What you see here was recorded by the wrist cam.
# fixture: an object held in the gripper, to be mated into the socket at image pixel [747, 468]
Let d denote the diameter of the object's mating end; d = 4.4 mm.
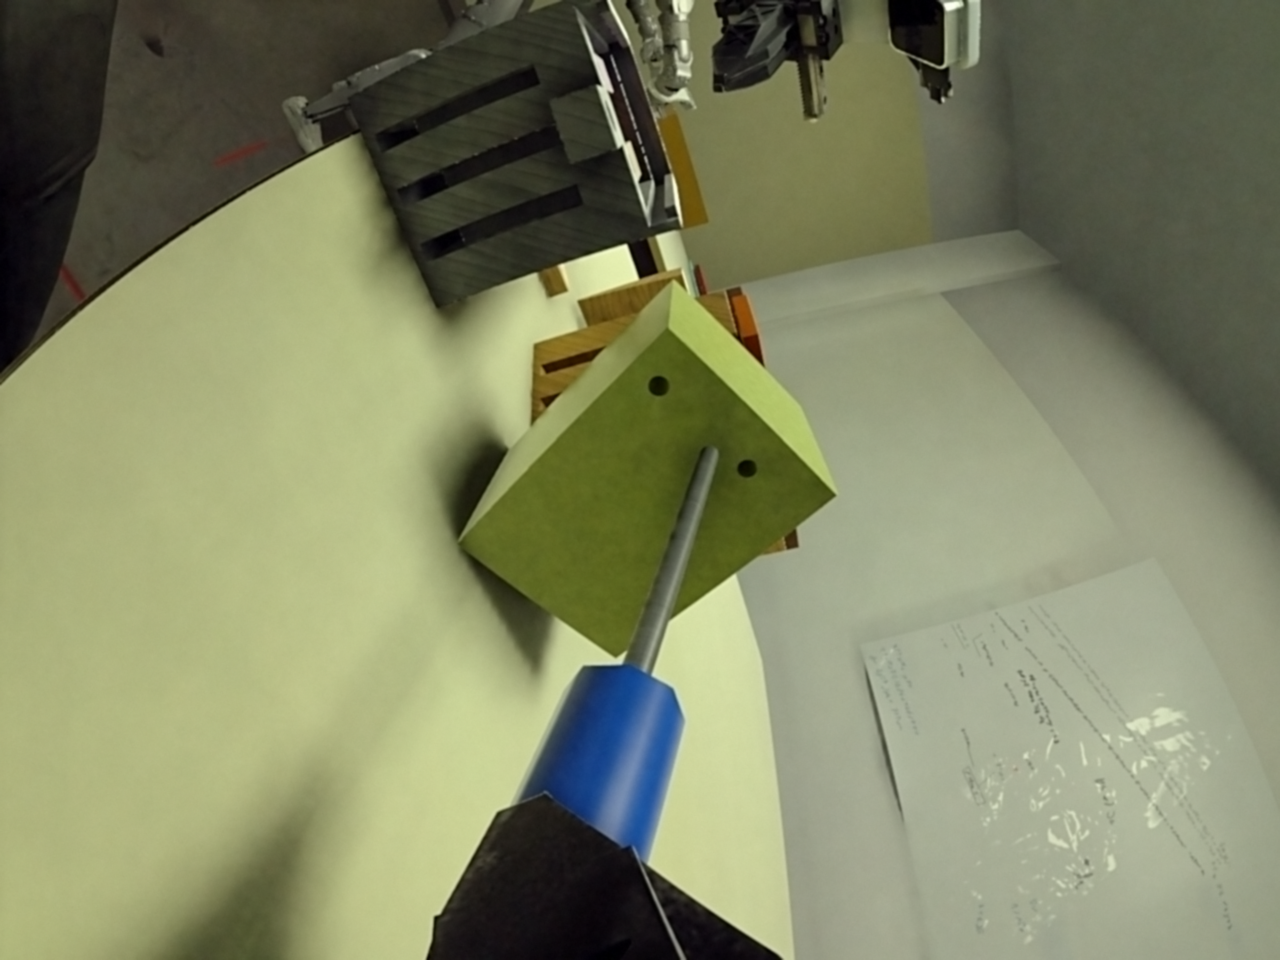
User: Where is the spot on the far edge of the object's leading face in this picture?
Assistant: (711, 459)
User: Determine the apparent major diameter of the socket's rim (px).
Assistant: 20 px
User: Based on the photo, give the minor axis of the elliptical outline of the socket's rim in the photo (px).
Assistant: 18 px
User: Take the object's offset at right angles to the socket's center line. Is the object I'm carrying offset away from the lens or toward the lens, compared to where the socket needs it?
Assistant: It's offset toward the lens.
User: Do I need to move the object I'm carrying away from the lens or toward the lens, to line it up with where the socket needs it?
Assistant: I need to move it away from the lens.
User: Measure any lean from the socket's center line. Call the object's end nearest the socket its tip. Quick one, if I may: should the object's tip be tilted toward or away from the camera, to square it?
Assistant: Toward
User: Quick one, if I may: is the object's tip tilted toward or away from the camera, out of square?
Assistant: Away
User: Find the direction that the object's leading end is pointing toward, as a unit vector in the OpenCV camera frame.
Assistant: [0.24, -0.46, 0.86]
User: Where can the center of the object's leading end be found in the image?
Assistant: (710, 451)
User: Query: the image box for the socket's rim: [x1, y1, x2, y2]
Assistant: [737, 459, 757, 477]
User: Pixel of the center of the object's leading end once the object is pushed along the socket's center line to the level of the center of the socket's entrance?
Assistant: (709, 446)
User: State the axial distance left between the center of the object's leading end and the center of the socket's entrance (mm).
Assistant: 3 mm
